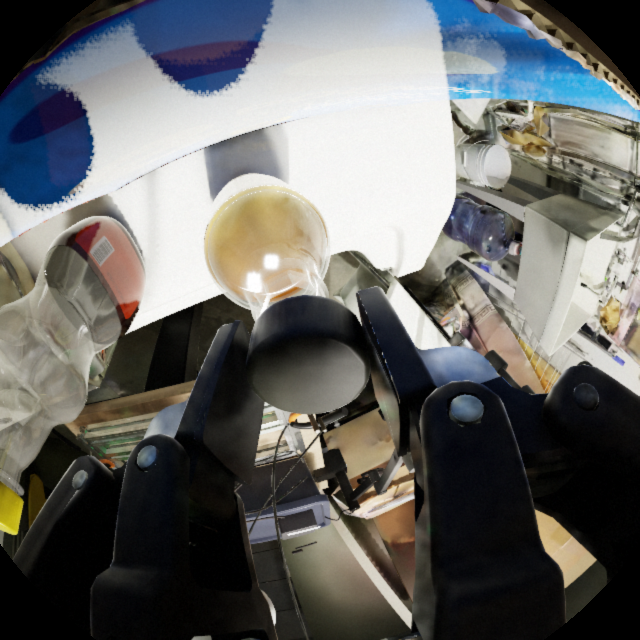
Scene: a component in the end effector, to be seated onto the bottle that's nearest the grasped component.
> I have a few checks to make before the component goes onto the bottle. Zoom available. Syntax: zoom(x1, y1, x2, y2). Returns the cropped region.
zoom(240, 240, 440, 440)
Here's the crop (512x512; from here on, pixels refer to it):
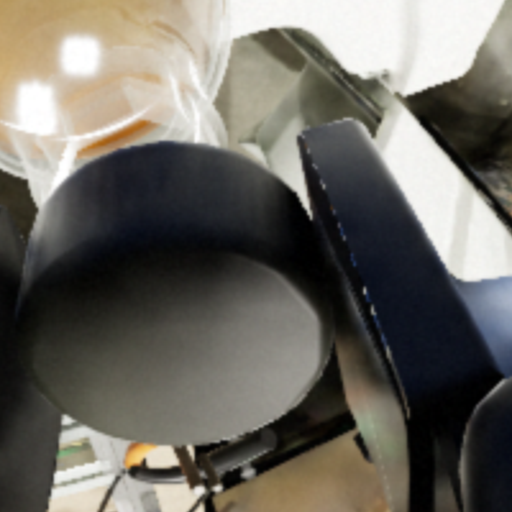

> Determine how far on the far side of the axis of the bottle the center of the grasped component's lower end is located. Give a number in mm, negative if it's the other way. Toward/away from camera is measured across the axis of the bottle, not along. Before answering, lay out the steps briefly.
Leading end at (173, 265), bottle at (141, 196)
Gap along the axis ≈ 17.1 mm
Pushed straight on, it lands at (135, 178)
Its miss has a component of 19.1 px to the near side
Scale that way ≈ 6.58 px/mm
Offset = 19.1 / 6.58 = 2.9 mm
Answer: -2.9

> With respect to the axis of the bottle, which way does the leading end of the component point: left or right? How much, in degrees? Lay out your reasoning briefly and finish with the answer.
Leading end at (173, 265)
10 mm back along its center line: (174, 335)
If it were straight, that would be at (202, 331)
The difference has a component of 27.1 px left
At about 10.79 px/mm, that's 27.1 / 10.79 = 2.5 mm
Its rear end leans asin(2.5 / 10) = 14° that way, so its leading end points right
Answer: 14° right
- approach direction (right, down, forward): [-0.30, -0.55, 0.78]
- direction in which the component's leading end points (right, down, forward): [-0.04, -0.58, 0.81]
